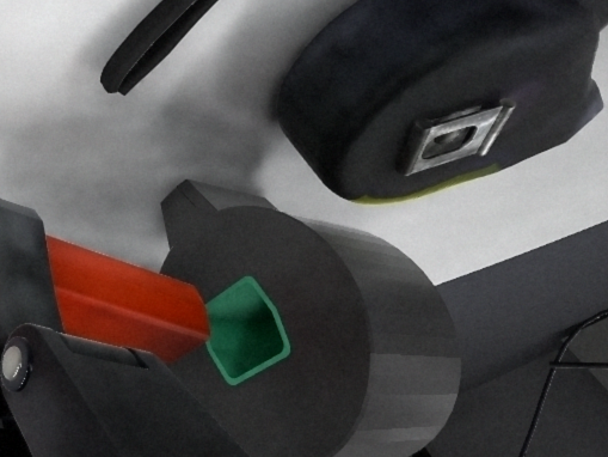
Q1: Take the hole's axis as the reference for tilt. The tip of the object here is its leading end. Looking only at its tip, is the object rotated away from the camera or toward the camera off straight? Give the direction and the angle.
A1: Toward the camera, 3°
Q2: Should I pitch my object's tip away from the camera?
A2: Yes.
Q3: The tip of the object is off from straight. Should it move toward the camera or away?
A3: away
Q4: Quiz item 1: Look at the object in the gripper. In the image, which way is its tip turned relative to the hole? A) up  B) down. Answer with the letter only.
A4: B
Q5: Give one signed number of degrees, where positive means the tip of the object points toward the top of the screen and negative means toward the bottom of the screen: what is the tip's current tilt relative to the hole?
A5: -10
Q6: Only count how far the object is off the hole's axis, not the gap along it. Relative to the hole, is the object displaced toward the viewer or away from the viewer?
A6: Away from the viewer
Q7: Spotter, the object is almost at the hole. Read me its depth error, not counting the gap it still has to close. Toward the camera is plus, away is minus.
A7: -6 mm
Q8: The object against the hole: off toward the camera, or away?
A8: away
